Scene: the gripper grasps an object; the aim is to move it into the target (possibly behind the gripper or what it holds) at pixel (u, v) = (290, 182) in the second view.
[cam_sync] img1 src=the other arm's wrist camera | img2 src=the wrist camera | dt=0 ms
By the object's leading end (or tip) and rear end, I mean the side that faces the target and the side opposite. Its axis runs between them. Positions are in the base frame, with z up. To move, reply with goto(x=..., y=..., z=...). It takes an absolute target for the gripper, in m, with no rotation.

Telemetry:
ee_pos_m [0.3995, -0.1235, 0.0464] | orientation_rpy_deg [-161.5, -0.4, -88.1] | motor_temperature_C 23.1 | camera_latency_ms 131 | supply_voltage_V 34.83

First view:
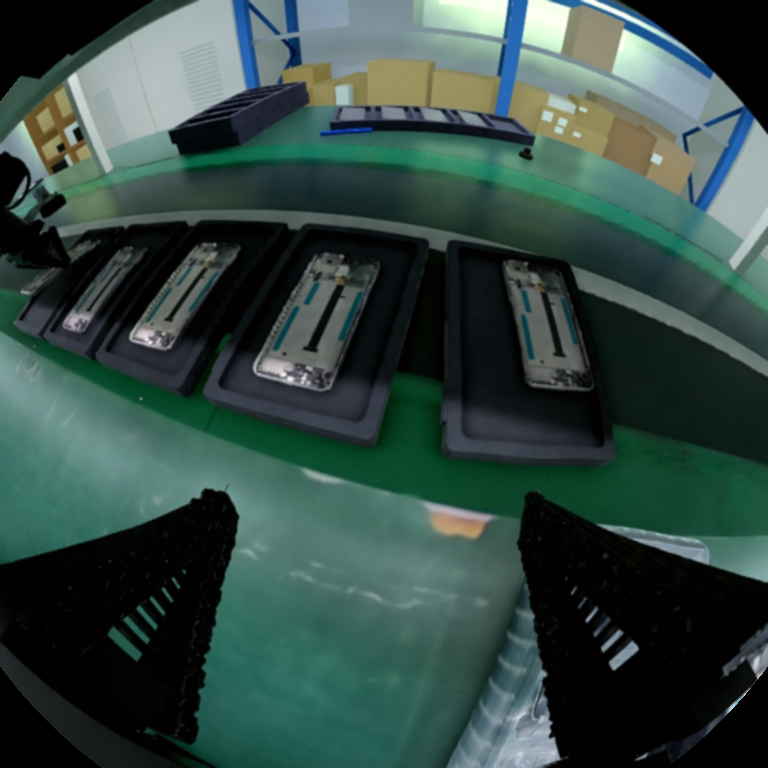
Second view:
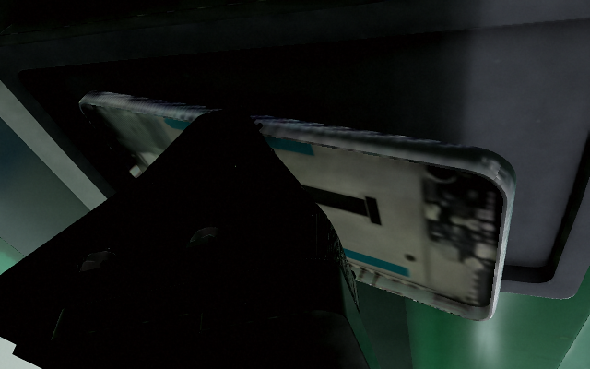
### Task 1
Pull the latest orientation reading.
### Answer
[-161.5, -0.4, -88.1]
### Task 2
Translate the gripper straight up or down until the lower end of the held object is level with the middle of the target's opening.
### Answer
goto(x=0.3995, y=-0.1235, z=0.0245)
